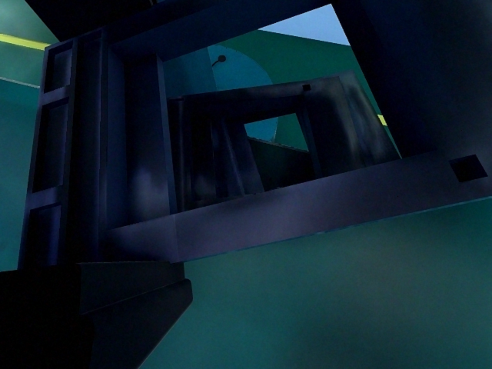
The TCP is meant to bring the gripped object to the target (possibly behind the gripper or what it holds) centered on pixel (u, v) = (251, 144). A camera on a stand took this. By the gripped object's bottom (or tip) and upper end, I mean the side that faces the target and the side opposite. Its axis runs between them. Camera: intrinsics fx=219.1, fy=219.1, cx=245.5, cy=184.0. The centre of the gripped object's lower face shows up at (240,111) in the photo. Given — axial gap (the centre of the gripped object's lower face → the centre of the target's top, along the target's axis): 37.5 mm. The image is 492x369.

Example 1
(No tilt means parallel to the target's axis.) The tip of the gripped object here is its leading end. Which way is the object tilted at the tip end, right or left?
Right

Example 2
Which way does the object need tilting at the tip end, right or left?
Left

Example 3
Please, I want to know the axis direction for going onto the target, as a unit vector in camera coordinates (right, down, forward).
[0.04, 0.30, 0.95]

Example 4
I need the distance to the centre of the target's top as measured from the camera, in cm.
8.5 cm

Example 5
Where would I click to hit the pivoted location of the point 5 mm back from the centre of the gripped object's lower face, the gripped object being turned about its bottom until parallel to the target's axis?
(238,94)

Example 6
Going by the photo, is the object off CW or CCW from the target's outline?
It's off 4° CCW.

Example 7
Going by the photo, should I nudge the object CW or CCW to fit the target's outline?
Nudge it 4° CW.

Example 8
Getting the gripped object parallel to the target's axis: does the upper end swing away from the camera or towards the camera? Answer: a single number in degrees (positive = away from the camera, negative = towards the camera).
1

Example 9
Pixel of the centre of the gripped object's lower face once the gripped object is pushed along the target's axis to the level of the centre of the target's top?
(246,174)

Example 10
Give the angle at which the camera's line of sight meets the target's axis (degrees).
28 degrees

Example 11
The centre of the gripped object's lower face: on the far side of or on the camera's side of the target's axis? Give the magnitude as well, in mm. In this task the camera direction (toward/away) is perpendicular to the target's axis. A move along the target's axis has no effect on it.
camera's side, 12 mm

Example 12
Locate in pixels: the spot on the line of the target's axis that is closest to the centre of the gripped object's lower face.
(248,62)

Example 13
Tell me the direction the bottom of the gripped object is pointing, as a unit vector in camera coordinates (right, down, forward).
[0.20, 0.27, 0.94]
